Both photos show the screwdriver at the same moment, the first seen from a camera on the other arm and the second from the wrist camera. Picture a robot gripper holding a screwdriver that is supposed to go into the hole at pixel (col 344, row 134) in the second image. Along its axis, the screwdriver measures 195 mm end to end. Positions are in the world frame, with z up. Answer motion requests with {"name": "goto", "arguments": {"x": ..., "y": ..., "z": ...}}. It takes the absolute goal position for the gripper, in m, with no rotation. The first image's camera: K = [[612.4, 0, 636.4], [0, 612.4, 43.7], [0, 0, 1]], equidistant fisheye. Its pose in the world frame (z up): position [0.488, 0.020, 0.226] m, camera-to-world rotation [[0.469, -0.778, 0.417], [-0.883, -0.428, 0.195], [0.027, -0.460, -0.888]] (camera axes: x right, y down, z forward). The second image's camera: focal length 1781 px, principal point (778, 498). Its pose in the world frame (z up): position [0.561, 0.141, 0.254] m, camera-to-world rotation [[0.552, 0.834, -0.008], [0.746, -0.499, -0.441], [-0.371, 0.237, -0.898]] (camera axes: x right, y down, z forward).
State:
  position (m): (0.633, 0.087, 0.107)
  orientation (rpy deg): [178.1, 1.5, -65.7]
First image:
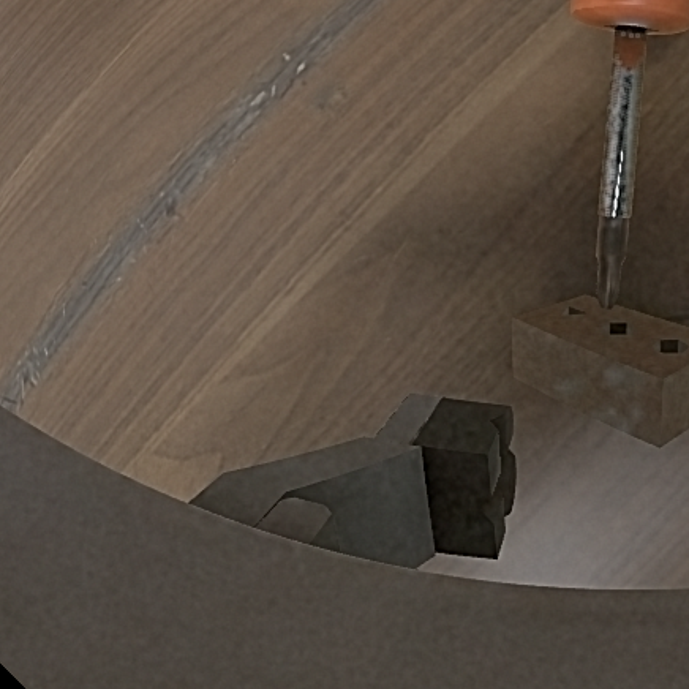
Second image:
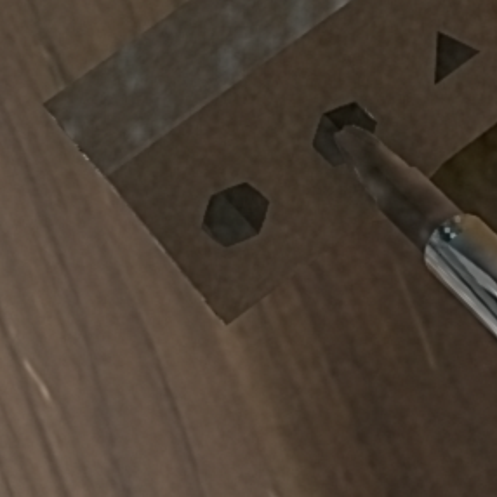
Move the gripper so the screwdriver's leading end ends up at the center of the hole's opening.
{"name": "goto", "arguments": {"x": 0.630, "y": 0.082, "z": 0.098}}
